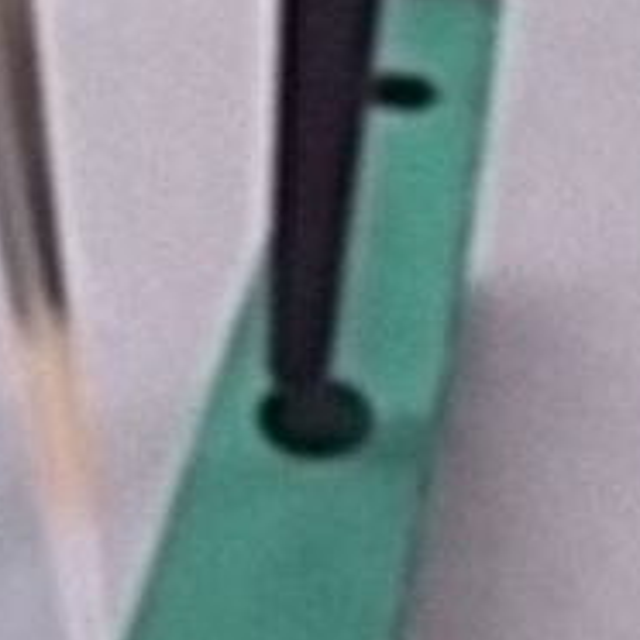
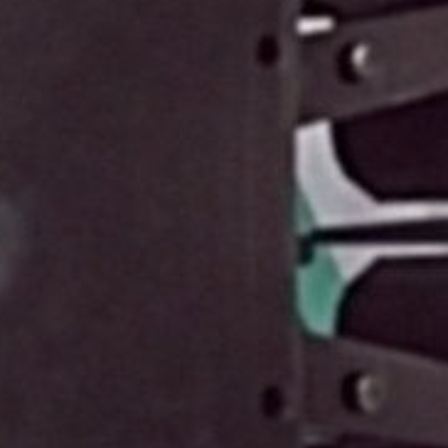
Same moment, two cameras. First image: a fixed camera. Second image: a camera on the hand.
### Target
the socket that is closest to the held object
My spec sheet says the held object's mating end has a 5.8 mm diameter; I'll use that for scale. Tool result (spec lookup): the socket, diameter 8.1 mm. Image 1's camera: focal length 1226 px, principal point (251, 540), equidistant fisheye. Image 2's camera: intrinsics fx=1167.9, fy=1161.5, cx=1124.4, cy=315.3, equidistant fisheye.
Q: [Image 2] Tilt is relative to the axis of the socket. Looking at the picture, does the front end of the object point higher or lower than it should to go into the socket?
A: higher
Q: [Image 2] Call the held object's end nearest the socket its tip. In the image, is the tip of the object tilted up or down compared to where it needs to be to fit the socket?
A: up
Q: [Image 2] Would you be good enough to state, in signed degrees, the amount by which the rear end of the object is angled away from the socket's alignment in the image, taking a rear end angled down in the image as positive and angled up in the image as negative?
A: +6.4°
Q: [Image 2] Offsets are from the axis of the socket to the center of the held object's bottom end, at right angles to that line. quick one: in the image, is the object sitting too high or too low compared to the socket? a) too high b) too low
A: a
